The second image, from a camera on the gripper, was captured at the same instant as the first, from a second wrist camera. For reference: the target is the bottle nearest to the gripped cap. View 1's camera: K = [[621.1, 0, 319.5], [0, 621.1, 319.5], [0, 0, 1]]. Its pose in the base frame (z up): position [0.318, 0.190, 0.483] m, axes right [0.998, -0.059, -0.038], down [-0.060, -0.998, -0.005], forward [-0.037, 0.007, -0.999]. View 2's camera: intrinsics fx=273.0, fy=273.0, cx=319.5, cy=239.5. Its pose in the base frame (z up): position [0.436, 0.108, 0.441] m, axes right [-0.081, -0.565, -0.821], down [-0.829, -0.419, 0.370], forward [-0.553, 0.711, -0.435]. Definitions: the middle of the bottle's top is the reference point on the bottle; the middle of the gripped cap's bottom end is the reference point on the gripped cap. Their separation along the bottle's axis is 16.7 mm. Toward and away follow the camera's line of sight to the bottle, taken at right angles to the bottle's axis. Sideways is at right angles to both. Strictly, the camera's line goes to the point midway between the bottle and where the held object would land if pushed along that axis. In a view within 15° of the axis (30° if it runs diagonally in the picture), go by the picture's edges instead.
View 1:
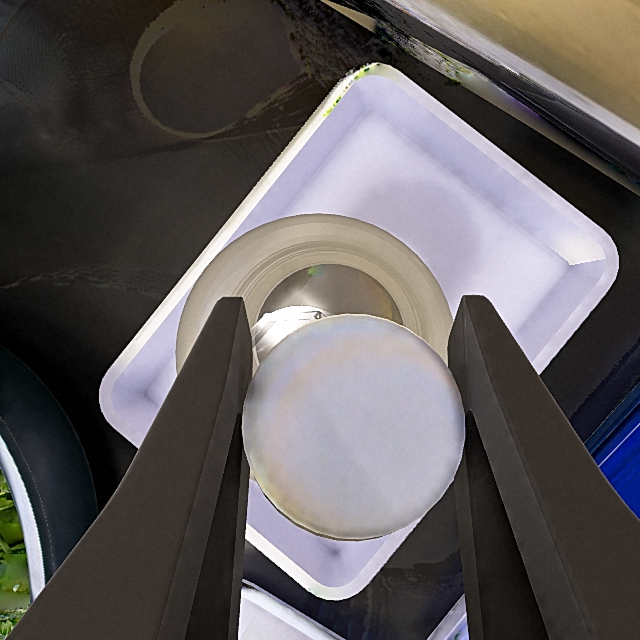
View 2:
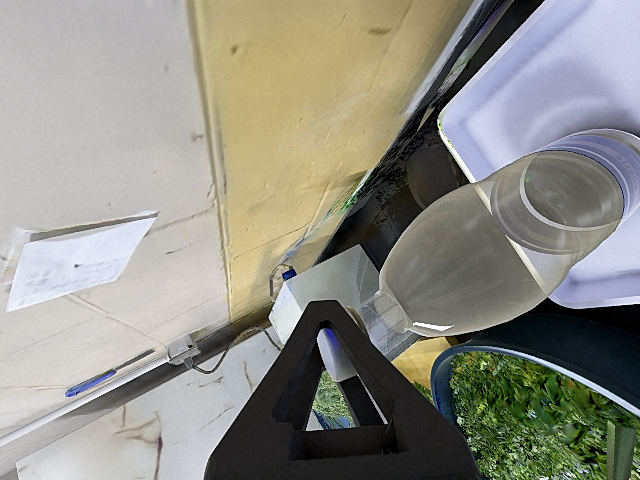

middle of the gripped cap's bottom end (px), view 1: (349, 431)
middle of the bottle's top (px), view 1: (295, 376)
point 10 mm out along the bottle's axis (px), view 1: (290, 381)
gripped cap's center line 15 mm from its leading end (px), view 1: (352, 422)
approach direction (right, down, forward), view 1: [0.04, 0.01, 1.00]
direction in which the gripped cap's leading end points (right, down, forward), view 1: [0.02, 0.26, 0.97]
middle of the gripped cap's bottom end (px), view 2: (358, 338)
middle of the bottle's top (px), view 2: (371, 324)
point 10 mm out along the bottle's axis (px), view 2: (358, 333)
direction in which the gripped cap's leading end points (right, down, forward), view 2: [0.94, -0.22, 0.26]
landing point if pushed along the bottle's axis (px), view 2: (382, 321)
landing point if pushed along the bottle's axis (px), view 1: (348, 415)
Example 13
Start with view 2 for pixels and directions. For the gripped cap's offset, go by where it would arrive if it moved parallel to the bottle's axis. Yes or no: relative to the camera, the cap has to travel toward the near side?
No
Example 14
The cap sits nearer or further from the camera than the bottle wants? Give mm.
Nearer, 12.2 mm.
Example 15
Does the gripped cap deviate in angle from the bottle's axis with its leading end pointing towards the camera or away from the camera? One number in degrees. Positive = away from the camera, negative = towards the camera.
-5
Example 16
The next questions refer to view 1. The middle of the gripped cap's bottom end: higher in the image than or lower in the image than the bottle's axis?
lower
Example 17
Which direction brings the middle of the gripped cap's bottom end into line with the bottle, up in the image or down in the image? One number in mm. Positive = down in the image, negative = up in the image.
-7.3
